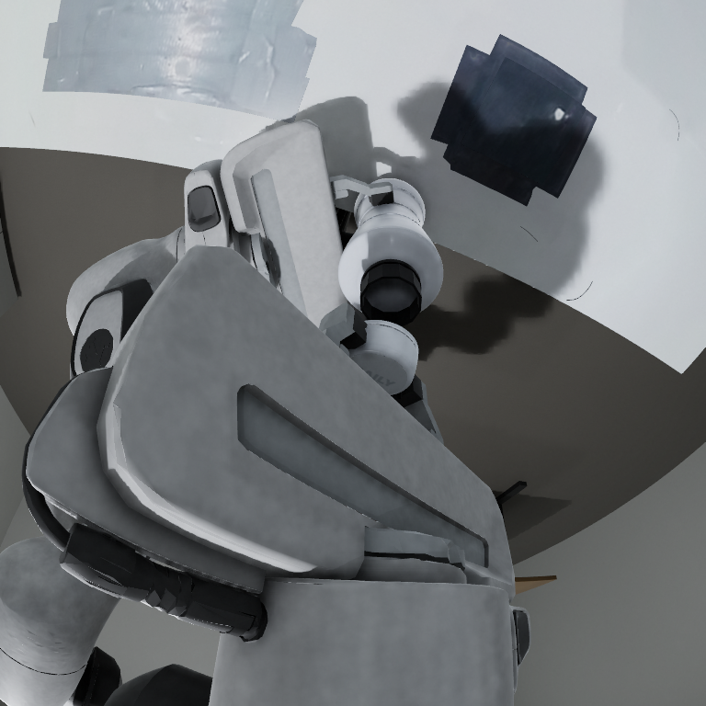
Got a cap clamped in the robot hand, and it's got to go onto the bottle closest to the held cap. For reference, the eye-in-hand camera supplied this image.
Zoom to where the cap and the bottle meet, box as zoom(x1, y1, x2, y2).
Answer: zoom(280, 240, 470, 430)
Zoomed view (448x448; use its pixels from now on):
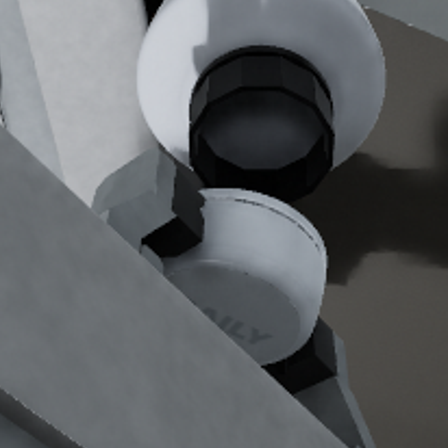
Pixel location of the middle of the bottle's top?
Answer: (261, 149)
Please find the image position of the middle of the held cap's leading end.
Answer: (236, 253)
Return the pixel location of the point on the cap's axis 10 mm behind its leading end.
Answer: (229, 287)
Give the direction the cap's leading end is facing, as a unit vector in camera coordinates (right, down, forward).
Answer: [0.21, -0.74, 0.64]
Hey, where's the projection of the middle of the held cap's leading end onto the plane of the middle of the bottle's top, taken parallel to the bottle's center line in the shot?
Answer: (238, 198)
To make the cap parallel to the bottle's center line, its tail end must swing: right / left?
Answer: Right
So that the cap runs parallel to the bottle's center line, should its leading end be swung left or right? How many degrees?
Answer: 8 degrees left
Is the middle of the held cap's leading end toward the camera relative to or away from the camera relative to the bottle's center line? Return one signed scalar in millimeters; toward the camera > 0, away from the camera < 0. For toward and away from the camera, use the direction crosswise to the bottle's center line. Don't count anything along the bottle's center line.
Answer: -14
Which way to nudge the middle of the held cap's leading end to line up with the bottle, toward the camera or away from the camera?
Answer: Toward
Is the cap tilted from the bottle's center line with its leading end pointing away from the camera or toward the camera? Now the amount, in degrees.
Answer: 8 degrees toward
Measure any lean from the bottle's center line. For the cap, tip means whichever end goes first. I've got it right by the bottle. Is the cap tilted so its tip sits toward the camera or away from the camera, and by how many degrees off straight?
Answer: Tip toward the camera, 8°
